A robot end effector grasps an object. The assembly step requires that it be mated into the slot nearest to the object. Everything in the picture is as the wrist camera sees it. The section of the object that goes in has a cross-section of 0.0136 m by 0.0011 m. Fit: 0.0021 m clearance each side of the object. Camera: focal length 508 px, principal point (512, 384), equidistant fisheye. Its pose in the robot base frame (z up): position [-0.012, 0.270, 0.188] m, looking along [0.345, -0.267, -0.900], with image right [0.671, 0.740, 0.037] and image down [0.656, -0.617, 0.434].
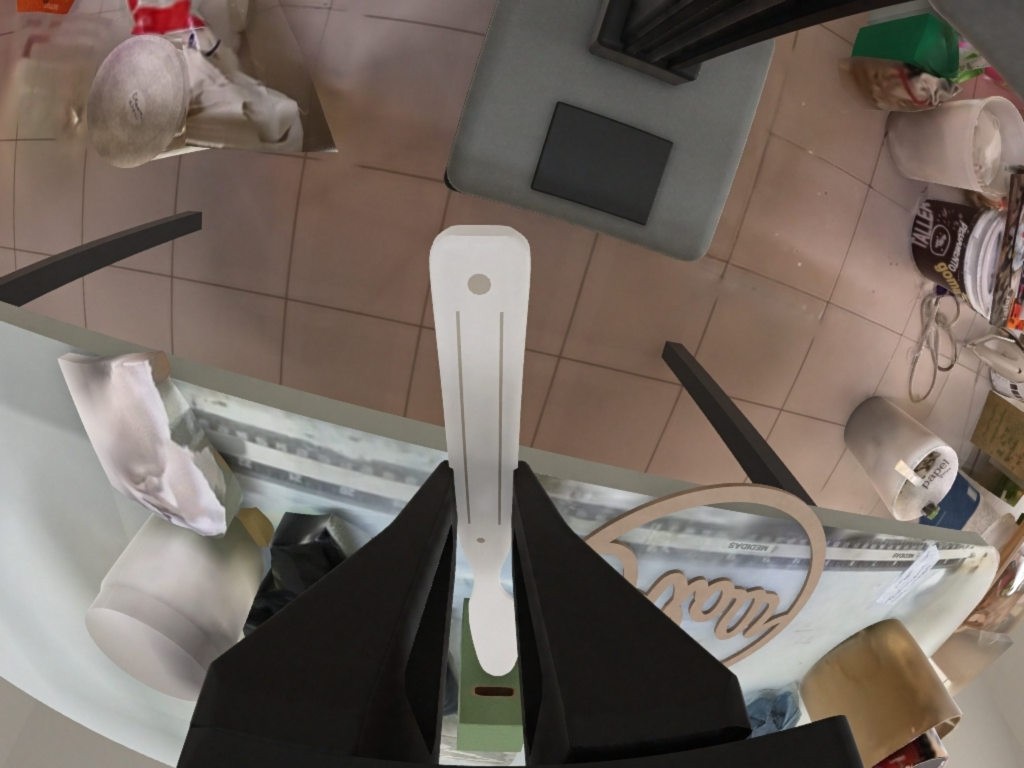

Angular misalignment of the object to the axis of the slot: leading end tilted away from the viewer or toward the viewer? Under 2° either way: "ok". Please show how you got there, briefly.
If it were straight, the object would be seen about 32° from end-on
It's seen about 19° from end-on
Its rear end leans 32 - 19 = 13° toward the viewer, so its leading end points away from the viewer
Final answer: away
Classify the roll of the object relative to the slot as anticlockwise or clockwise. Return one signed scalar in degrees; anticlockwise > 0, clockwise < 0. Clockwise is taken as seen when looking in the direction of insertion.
-2
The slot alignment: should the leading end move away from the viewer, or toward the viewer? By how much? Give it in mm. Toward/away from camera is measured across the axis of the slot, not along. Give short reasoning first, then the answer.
Leading end at (497, 674), slot at (494, 691)
Gap along the axis ≈ 15.8 mm
Pushed straight in, it lands at (494, 691)
Its miss has a component of 0.1 px toward the viewer
Scale that way ≈ 1.78 px/mm
Offset = 0.1 / 1.78 = 0.1 mm
Final answer: 0.1 mm away
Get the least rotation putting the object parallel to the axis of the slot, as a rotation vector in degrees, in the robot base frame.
[-10, -8, -6]
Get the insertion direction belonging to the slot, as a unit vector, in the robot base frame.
[0.66, -0.75, 0.00]
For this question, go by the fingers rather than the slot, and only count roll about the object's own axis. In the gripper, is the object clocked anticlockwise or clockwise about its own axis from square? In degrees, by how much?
1° clockwise
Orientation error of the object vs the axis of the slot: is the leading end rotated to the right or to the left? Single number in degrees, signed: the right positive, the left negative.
4
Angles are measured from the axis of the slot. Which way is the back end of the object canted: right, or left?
It's canted left.
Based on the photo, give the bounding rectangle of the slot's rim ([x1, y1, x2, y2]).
[474, 686, 513, 696]
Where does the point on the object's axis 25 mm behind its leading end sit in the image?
(497, 655)
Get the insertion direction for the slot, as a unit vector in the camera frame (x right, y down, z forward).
[-0.12, 0.90, 0.43]
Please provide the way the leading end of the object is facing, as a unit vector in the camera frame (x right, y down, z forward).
[-0.02, 0.78, 0.62]
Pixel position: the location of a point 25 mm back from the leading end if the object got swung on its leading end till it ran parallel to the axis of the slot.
(503, 643)
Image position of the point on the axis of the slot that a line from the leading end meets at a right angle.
(497, 674)
